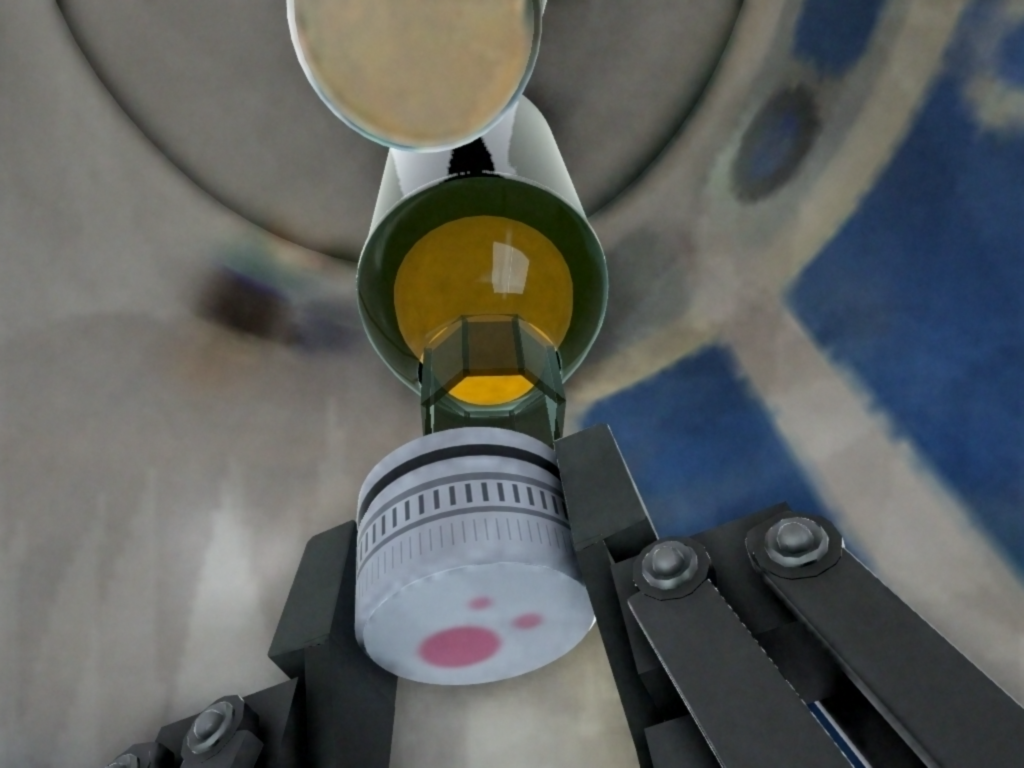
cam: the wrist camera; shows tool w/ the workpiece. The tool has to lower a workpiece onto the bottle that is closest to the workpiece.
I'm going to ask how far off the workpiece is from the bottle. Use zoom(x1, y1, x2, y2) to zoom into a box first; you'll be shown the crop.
zoom(230, 310, 630, 710)
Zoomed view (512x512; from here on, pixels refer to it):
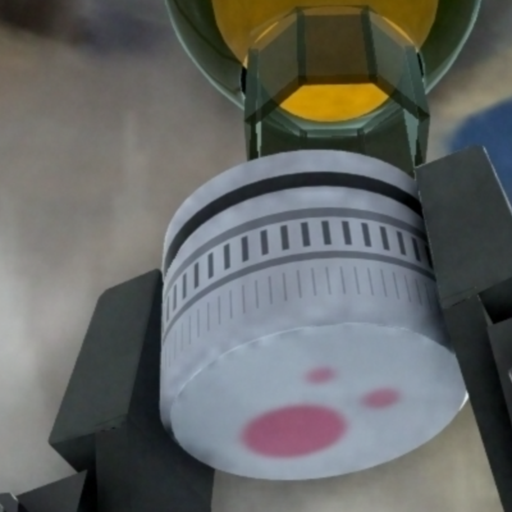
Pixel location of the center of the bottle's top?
(338, 147)
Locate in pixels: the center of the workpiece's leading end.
(304, 247)
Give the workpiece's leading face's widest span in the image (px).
277 px
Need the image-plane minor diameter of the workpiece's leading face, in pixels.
175 px
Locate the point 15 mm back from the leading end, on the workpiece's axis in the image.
(318, 375)
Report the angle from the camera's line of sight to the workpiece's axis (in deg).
51 deg
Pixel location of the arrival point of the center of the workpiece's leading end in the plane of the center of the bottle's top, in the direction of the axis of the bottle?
(302, 148)
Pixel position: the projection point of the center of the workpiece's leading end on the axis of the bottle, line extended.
(344, 246)
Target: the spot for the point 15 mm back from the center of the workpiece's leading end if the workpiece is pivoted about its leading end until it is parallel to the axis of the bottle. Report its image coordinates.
(305, 372)
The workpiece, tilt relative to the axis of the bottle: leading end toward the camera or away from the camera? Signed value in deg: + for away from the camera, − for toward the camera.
-3
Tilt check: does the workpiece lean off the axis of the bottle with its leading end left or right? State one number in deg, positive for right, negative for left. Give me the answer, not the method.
-4
